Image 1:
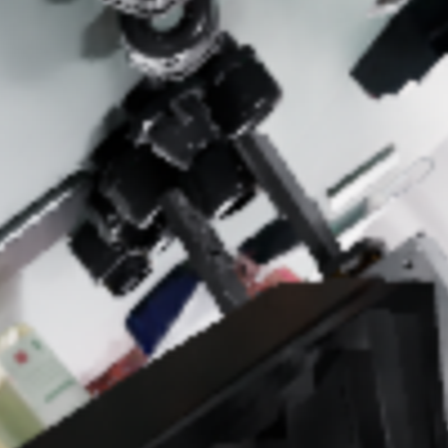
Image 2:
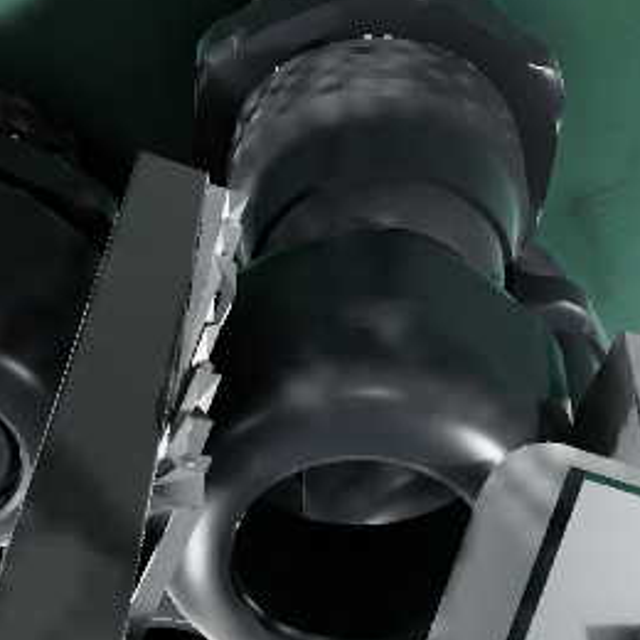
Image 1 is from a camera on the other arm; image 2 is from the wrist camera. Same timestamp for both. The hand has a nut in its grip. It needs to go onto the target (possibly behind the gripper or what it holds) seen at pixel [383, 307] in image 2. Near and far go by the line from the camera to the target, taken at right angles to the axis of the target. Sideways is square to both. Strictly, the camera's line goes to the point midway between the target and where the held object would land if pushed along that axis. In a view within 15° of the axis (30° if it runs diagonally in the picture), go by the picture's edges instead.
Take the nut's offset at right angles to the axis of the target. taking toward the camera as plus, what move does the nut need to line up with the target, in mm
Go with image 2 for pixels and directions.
+7 mm
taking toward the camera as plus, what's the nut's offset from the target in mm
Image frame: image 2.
-7 mm
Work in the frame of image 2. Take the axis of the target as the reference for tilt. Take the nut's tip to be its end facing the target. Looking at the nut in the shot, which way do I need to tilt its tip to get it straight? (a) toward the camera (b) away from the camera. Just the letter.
a
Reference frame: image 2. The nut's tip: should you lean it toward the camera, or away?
toward
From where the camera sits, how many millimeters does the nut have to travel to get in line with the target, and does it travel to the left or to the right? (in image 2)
3 mm, to the right
